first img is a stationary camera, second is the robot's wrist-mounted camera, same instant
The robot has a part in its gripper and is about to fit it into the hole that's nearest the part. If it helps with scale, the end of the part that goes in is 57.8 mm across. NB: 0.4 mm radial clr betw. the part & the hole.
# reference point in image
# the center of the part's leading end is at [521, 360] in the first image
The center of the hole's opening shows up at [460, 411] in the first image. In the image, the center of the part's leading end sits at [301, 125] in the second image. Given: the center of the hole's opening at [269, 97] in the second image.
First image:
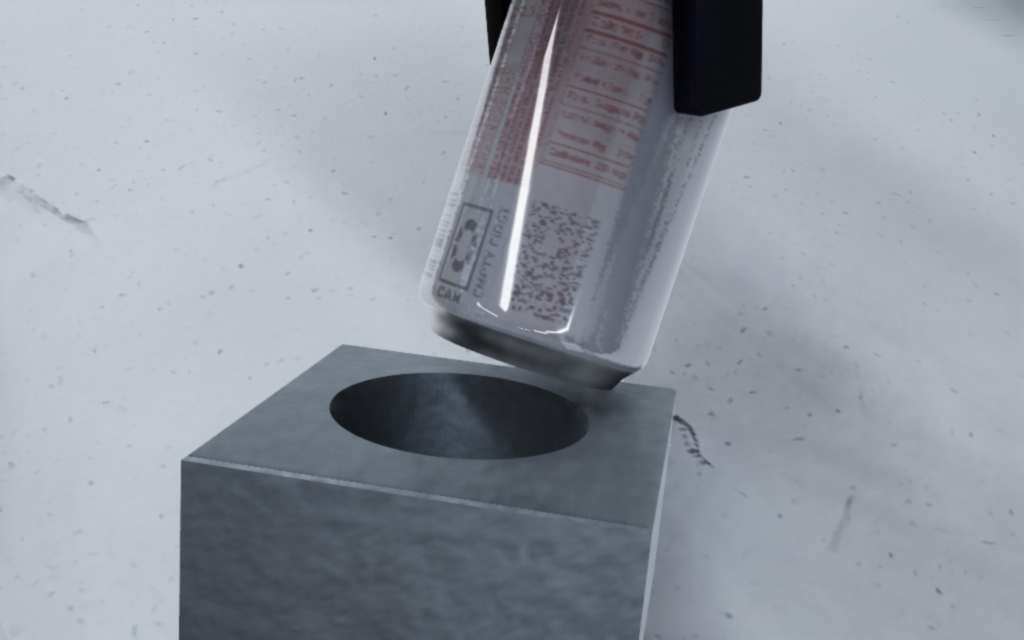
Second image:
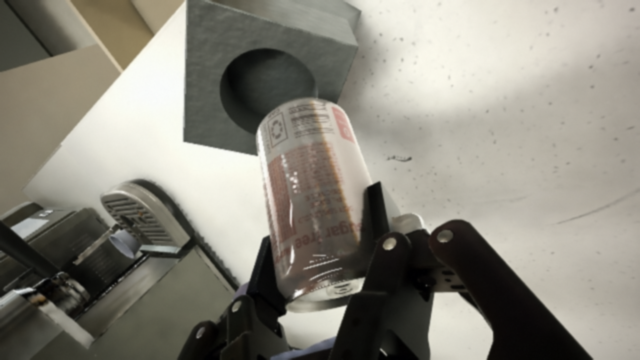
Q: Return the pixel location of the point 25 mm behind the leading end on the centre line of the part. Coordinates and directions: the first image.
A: [553, 261]

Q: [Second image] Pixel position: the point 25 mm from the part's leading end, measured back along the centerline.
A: [309, 156]

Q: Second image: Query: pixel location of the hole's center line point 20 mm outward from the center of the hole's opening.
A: [268, 115]

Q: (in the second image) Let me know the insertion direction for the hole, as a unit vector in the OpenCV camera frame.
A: [-0.07, -0.68, 0.73]

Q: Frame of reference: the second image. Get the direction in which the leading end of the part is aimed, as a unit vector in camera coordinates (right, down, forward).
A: [-0.22, -0.82, 0.52]

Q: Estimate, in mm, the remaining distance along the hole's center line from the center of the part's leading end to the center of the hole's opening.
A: 8 mm

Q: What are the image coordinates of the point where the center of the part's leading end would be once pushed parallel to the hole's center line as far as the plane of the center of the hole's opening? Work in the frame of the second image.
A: [300, 118]

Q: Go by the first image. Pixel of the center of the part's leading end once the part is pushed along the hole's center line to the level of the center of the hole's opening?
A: [518, 389]

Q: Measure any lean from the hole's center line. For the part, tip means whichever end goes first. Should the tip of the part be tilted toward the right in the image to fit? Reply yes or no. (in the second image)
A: yes

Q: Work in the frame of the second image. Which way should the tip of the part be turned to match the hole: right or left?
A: Right

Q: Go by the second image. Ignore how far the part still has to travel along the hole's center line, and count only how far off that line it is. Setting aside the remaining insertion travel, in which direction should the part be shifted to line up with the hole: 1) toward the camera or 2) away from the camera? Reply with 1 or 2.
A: 1

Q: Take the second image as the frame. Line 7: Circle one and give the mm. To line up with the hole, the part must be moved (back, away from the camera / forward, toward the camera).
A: Forward, toward the camera, 14 mm

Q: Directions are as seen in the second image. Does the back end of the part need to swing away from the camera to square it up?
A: No

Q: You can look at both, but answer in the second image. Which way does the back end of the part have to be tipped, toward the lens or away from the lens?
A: Toward the lens

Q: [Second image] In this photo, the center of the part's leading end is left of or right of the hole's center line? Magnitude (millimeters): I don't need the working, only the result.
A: 20 mm right

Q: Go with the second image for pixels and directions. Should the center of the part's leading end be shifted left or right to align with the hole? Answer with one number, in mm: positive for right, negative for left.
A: -20

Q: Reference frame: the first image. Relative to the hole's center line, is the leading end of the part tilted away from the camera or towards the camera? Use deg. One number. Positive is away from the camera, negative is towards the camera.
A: -11

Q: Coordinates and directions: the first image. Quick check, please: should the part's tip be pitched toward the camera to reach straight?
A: No
